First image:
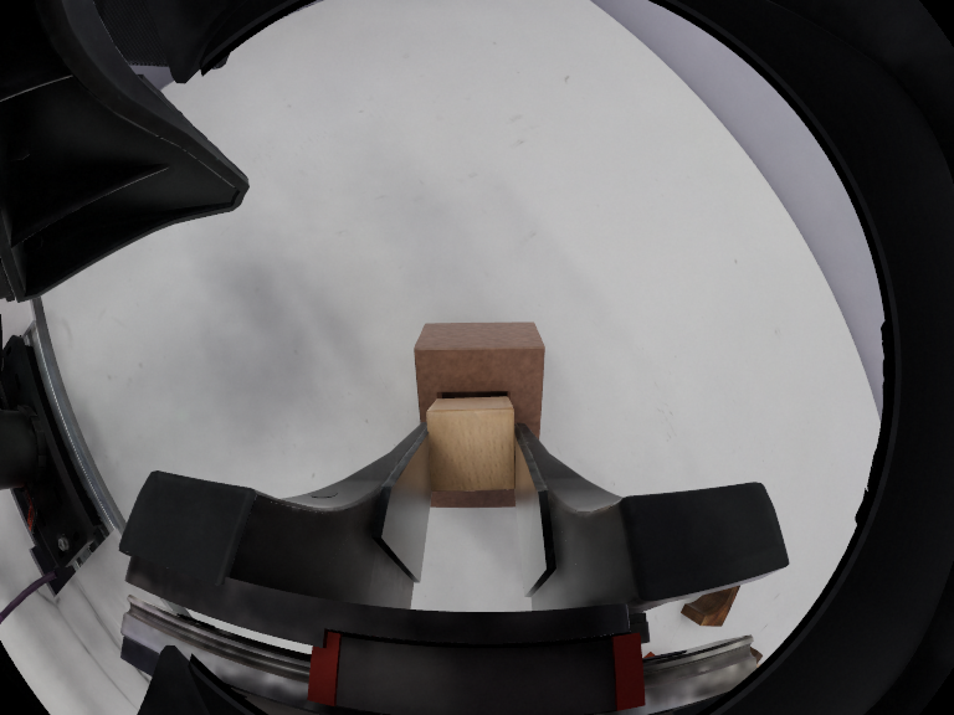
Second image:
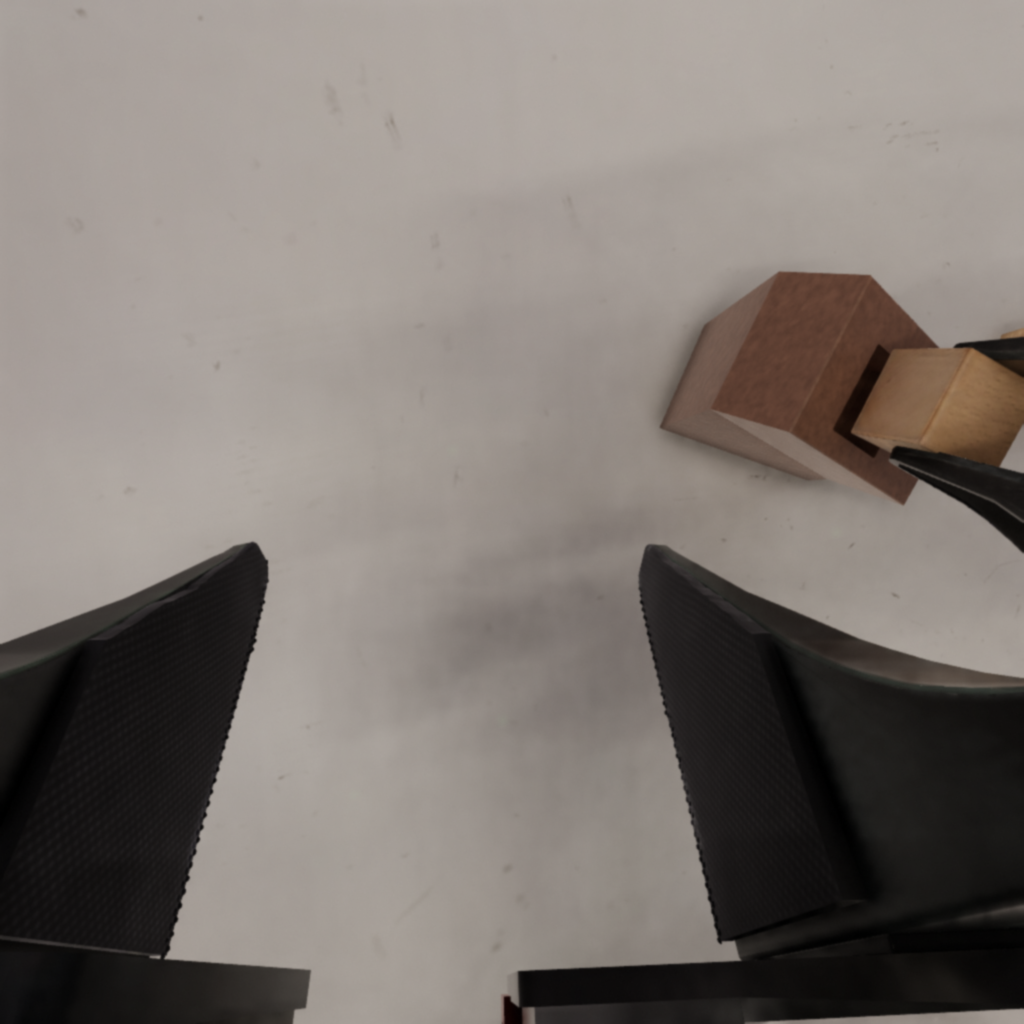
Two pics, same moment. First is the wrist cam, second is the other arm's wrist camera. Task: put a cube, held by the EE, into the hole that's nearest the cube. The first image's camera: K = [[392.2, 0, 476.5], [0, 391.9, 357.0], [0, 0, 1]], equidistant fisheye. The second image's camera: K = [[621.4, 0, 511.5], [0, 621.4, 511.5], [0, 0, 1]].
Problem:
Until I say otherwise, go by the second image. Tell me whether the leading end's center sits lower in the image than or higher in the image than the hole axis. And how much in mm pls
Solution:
Higher, 0.5 mm

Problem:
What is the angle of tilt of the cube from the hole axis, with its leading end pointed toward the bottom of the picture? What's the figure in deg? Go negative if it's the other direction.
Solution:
5

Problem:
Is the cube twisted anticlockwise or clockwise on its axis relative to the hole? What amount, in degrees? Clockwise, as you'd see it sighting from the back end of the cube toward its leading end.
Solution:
Anticlockwise, 1°

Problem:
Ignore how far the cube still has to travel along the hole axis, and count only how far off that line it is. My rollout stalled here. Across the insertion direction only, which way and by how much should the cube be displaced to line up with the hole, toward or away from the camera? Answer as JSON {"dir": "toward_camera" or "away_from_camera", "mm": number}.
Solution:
{"dir": "away_from_camera", "mm": 1.9}

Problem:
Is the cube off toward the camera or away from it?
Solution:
toward

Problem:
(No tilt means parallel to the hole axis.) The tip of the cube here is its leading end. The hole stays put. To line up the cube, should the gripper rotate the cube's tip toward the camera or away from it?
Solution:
Rotate the tip 19° toward the camera.

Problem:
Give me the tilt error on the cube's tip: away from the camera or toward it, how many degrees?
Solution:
Away from the camera, 19°

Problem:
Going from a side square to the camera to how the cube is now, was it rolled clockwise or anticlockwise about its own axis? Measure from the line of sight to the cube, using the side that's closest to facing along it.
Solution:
Clockwise
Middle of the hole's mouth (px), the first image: (474,423)
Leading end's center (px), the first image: (473,432)
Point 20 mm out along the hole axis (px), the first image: (473,448)
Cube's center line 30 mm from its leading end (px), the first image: (471,451)
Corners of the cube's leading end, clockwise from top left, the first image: (436,398), (508,396), (510,464), (439,466)
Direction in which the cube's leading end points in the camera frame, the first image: [0.02, -0.04, 1.00]
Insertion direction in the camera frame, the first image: [0.01, -0.37, 0.93]
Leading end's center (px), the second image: (903,408)
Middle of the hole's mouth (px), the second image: (876,403)
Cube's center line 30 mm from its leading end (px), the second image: (982,416)
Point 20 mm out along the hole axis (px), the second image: (932,416)
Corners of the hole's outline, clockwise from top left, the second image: (878,343), (917,379), (873,458), (832,429)
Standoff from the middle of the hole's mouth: 11.0 mm
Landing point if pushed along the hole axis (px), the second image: (873,401)
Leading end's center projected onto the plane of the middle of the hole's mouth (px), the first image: (474,419)
